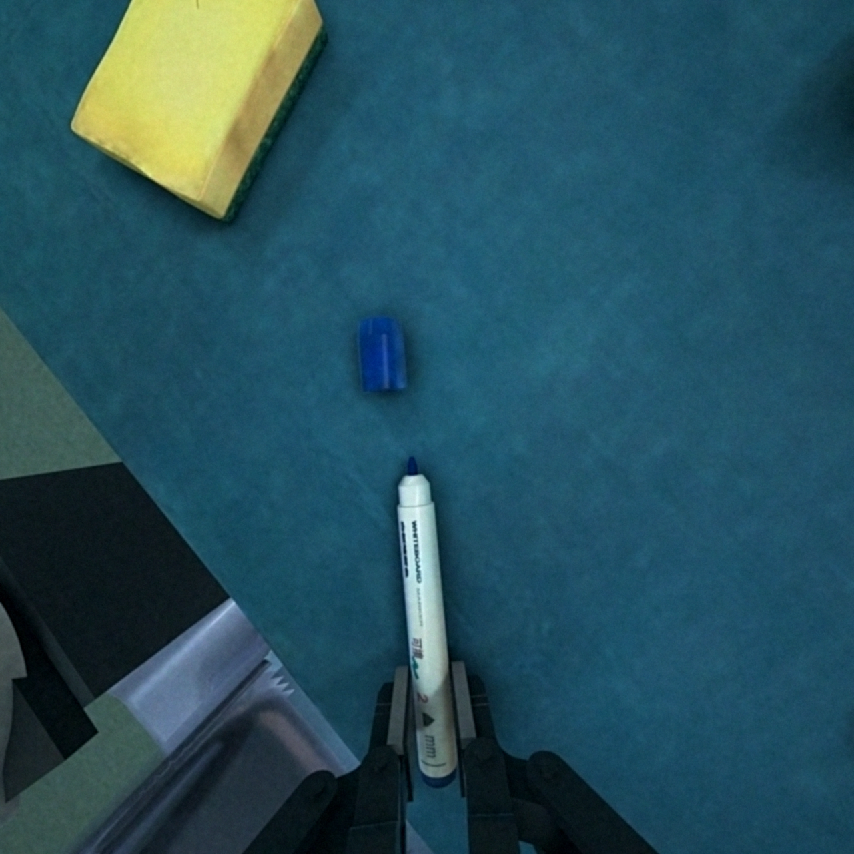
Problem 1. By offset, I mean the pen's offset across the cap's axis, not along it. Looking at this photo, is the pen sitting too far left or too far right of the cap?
It's sitting too far right.

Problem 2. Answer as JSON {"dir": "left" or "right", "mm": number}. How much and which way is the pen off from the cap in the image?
{"dir": "right", "mm": 9}

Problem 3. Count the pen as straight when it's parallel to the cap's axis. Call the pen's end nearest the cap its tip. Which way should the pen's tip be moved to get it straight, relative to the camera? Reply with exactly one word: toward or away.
toward

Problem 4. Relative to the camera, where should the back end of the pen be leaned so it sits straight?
Away from the camera

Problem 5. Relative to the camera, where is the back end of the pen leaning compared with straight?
Toward the camera
